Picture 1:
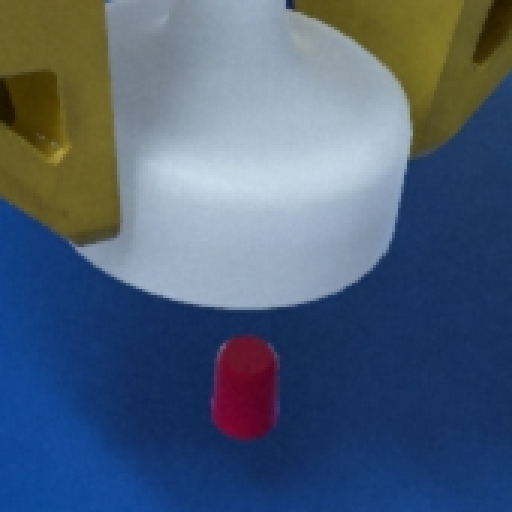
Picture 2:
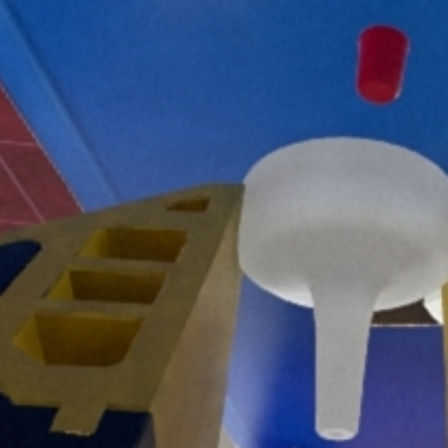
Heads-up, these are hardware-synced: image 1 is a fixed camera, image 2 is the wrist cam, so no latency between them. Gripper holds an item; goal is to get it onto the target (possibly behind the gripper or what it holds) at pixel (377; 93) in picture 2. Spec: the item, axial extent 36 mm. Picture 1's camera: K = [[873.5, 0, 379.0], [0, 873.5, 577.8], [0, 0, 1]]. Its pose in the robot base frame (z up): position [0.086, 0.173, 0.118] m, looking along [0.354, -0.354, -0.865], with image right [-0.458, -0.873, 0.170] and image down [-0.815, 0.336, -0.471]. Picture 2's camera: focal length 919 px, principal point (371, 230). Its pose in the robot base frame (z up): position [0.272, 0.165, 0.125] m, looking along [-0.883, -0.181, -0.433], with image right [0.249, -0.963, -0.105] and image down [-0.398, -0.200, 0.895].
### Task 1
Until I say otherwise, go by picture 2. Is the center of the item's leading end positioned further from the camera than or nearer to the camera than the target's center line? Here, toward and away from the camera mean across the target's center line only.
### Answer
nearer
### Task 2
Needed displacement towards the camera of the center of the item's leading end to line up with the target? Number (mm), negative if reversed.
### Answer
-1.8
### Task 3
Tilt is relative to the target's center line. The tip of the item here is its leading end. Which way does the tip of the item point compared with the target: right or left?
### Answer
Left
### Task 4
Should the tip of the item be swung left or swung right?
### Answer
It should be swung right.
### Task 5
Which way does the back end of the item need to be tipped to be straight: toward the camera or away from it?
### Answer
The back end needs to be tipped away from the camera.
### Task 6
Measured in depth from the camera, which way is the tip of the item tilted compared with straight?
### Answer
Away from the camera
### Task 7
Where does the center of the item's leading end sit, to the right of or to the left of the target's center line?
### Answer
left
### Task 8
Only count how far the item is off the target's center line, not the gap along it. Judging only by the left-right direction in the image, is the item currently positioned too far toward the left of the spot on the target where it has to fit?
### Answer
Yes
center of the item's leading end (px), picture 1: (226, 199)
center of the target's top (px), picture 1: (248, 354)
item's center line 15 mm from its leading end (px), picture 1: (230, 29)
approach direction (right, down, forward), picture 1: [-0.17, 0.47, 0.87]
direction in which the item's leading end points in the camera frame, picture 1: [-0.17, 0.56, 0.81]
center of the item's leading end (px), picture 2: (349, 200)
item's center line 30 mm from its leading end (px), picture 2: (339, 390)
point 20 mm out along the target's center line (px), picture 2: (364, 203)
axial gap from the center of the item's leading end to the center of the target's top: 20.8 mm
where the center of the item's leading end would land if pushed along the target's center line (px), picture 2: (364, 85)
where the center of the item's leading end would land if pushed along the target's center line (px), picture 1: (222, 351)
